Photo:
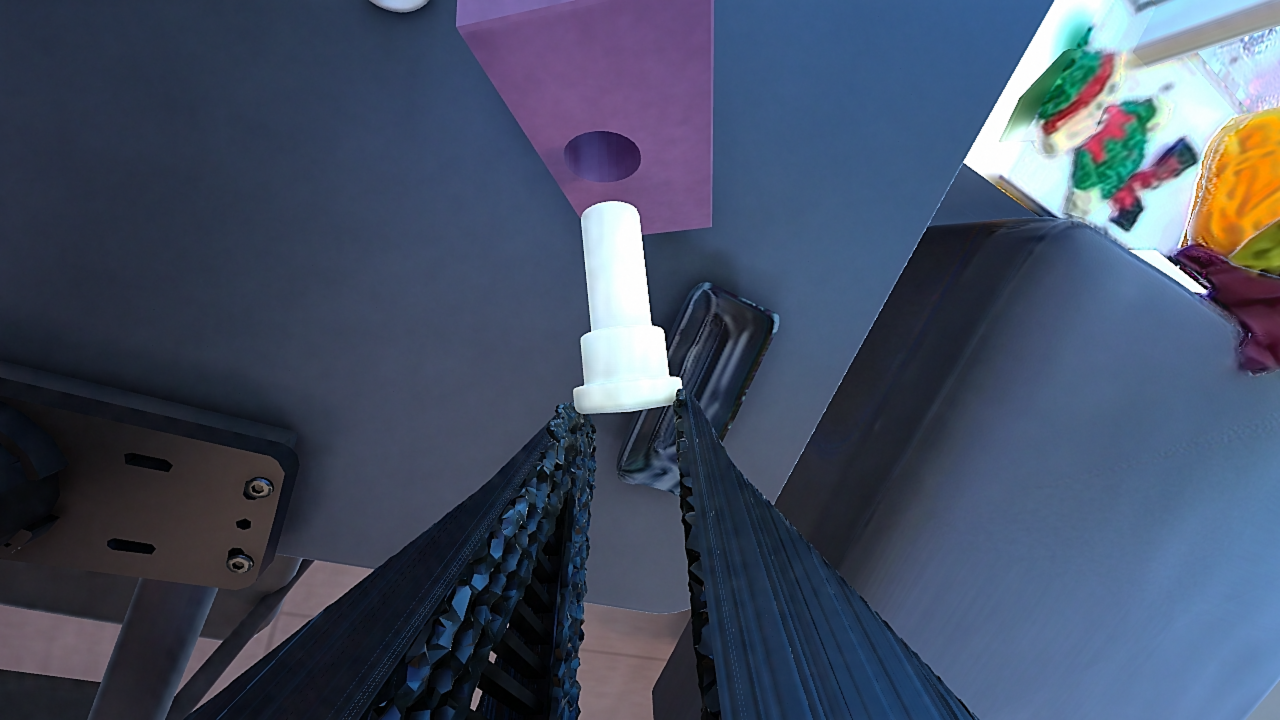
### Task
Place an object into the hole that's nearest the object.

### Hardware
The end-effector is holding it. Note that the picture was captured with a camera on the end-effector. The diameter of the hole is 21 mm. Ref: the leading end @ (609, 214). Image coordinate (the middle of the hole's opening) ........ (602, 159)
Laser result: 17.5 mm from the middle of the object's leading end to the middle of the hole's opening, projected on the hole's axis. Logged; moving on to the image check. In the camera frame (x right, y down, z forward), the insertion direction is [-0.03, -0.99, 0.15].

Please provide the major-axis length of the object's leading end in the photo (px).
58 px
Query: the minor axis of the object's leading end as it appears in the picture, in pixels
29 px
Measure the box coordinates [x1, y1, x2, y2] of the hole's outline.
[563, 131, 640, 182]
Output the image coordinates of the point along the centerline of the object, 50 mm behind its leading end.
(629, 406)
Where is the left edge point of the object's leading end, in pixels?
(580, 216)
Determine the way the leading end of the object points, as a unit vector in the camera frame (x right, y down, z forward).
[-0.11, -0.99, 0.12]
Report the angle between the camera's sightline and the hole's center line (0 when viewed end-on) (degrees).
54°
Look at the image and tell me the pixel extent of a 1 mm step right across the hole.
3.7
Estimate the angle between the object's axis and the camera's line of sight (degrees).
62°
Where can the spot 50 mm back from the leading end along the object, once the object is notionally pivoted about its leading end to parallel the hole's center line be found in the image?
(613, 407)
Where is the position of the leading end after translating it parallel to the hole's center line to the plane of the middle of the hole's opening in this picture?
(608, 154)
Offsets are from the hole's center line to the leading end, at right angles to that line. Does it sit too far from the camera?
No.
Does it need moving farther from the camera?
Yes.
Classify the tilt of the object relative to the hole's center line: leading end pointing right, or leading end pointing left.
Left
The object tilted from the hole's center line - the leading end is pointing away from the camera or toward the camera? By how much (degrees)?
Toward, 2°
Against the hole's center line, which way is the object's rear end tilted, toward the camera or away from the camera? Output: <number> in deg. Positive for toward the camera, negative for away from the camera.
-2
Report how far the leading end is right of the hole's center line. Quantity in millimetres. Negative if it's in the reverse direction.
1.7
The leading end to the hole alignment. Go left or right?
Left
